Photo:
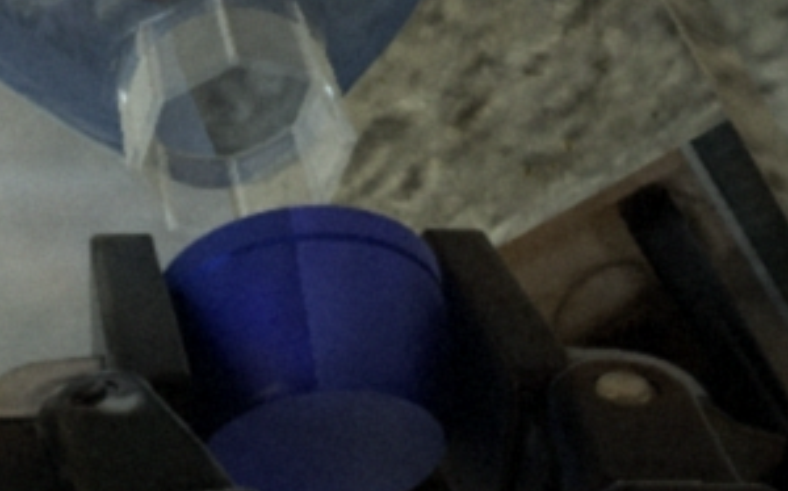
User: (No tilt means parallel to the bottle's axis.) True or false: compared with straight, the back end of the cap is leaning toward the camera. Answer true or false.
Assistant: false
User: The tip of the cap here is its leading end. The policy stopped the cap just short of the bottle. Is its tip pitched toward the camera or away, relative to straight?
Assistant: Its tip is pitched toward the camera.
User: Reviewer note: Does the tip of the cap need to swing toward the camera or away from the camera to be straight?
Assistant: The tip needs to swing 14° away from the camera.
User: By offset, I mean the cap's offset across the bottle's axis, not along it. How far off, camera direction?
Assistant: 10.8 mm too far from the camera.
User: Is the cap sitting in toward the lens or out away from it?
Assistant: out
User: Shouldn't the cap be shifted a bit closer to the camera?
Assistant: Yes
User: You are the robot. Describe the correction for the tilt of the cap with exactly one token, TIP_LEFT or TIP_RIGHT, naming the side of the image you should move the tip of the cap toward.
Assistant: TIP_LEFT
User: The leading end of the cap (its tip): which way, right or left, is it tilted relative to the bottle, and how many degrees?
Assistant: Right, 4°
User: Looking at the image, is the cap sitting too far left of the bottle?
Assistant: No
